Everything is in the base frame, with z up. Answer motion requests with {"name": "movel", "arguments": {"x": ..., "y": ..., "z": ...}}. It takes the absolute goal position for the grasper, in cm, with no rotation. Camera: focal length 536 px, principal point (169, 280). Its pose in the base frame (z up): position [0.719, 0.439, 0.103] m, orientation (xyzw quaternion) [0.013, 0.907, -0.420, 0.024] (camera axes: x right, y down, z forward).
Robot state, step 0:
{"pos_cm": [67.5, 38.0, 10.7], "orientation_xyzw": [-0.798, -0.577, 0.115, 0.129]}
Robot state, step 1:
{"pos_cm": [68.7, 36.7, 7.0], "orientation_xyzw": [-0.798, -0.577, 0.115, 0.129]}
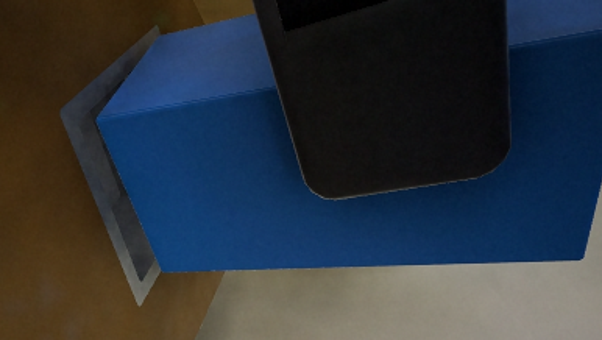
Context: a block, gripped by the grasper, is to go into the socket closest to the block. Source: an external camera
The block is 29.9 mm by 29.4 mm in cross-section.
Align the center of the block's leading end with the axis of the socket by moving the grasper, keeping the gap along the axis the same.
{"name": "movel", "arguments": {"x": 68.5, "y": 36.5, "z": 6.7}}
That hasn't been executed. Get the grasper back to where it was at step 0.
{"name": "movel", "arguments": {"x": 67.5, "y": 38.0, "z": 10.7}}
